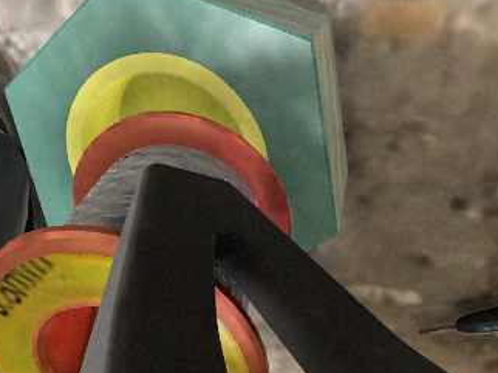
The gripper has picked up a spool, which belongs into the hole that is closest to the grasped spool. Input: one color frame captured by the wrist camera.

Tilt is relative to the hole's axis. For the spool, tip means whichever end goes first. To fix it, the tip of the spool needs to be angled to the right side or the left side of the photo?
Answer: It needs to be angled to the right side.
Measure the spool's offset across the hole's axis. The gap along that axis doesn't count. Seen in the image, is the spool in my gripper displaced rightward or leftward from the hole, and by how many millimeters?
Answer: Rightward, 15.7 mm
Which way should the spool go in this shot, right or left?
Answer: It should go left.
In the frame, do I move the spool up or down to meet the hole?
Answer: down
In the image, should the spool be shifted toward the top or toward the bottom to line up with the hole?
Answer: Toward the bottom
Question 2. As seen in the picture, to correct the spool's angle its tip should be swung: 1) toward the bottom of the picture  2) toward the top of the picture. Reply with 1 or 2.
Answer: 1
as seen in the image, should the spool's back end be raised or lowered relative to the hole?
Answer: it should be raised.
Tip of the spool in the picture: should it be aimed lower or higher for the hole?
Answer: lower
